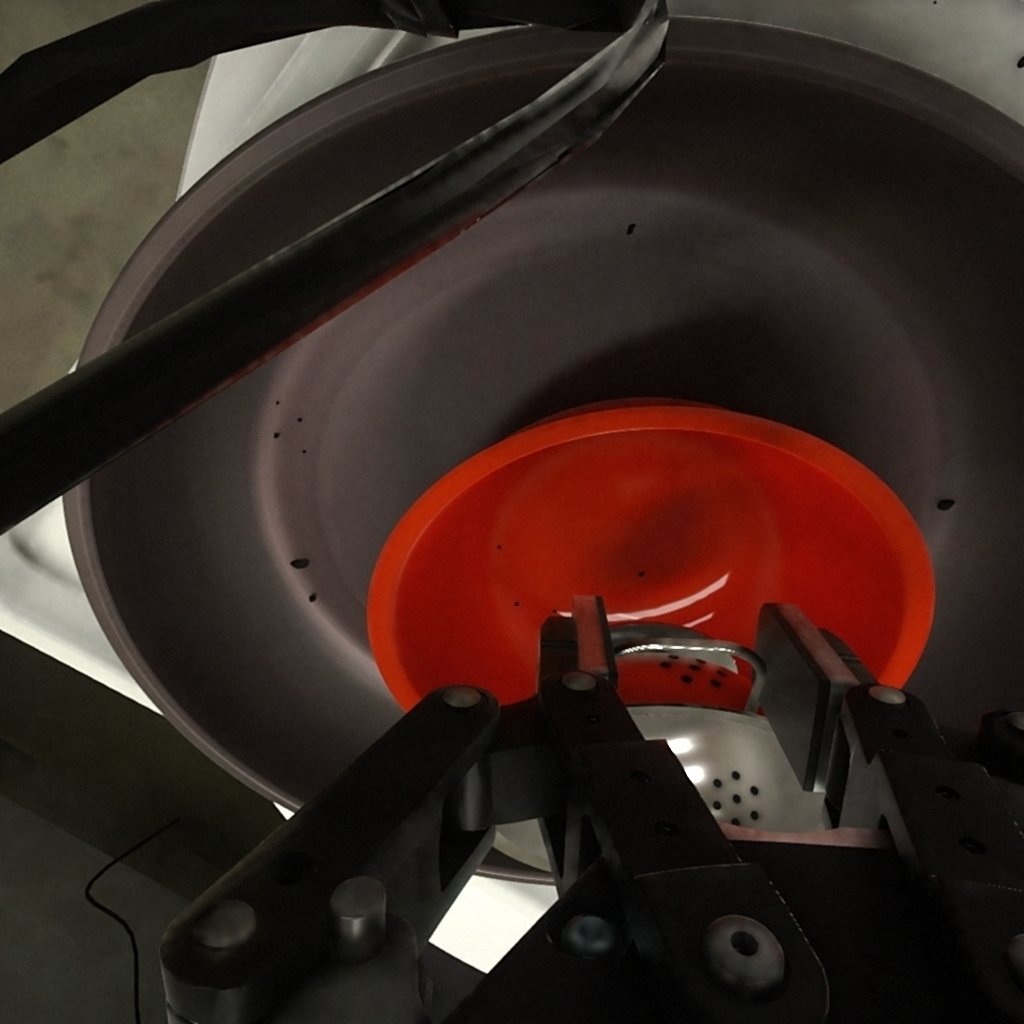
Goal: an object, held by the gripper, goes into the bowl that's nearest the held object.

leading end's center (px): x=640, y=679
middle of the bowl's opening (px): x=640, y=648
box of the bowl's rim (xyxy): [383, 424, 919, 795]
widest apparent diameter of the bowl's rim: 536 px
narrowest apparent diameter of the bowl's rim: 369 px
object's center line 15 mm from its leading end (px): x=643, y=724
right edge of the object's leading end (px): x=737, y=674
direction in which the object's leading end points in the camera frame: [0.05, -0.69, 0.72]
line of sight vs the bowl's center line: 48 degrees
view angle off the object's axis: 56 degrees
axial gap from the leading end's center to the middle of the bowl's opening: 3.4 mm
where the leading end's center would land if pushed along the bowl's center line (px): x=639, y=671
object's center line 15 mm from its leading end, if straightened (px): x=644, y=721

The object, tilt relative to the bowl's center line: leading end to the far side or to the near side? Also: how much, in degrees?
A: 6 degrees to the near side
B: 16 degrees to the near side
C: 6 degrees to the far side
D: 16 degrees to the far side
A

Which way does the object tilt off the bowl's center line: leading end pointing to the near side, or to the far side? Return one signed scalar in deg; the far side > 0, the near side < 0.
-6

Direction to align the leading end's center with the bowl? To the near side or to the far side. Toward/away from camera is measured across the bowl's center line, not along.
near side

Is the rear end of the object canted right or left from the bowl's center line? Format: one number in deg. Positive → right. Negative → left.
-1
